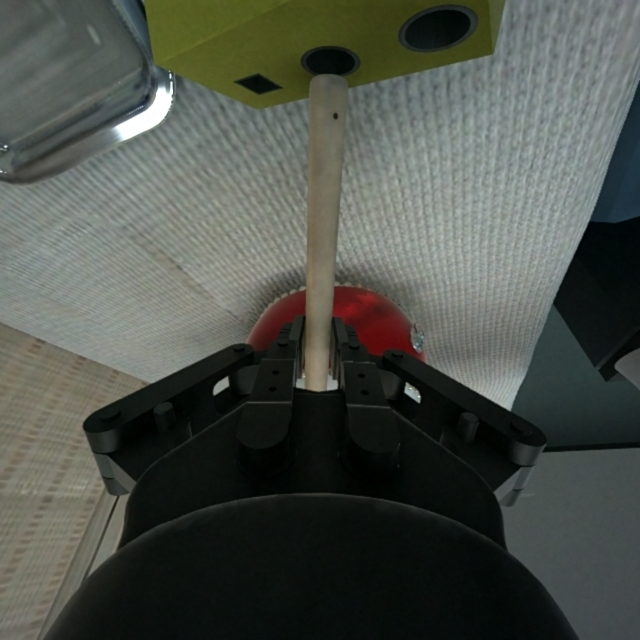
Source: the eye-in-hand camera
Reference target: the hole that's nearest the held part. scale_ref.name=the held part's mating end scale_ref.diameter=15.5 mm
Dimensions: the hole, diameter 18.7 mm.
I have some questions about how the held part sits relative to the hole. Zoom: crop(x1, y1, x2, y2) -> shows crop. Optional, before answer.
crop(210, 10, 420, 220)
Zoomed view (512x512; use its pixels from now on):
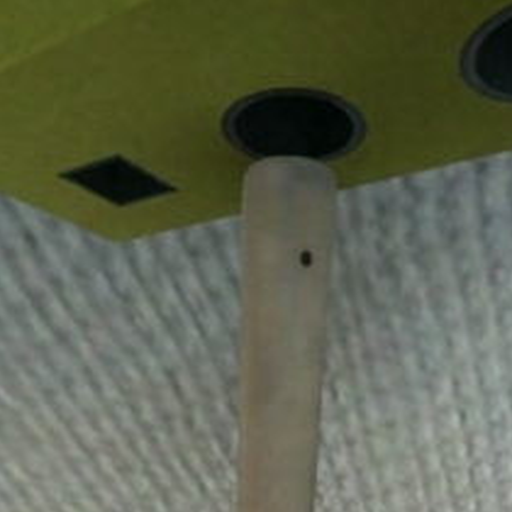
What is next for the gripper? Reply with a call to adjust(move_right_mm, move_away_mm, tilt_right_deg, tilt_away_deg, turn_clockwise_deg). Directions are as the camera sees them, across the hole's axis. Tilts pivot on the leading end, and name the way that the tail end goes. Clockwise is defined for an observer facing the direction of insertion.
adjust(0.3, -4.2, 1, -6, 0)
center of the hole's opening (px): (293, 130)
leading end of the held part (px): (290, 167)
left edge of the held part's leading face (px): (244, 165)
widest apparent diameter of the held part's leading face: 91 px
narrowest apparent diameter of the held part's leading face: 30 px
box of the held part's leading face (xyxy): [245, 150, 336, 181]
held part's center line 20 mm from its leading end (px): (284, 315)
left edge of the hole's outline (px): (232, 128)
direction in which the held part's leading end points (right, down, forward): [0.04, -0.88, -0.48]
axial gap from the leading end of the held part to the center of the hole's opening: 3 mm
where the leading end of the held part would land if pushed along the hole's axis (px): (291, 144)
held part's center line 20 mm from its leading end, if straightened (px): (285, 313)
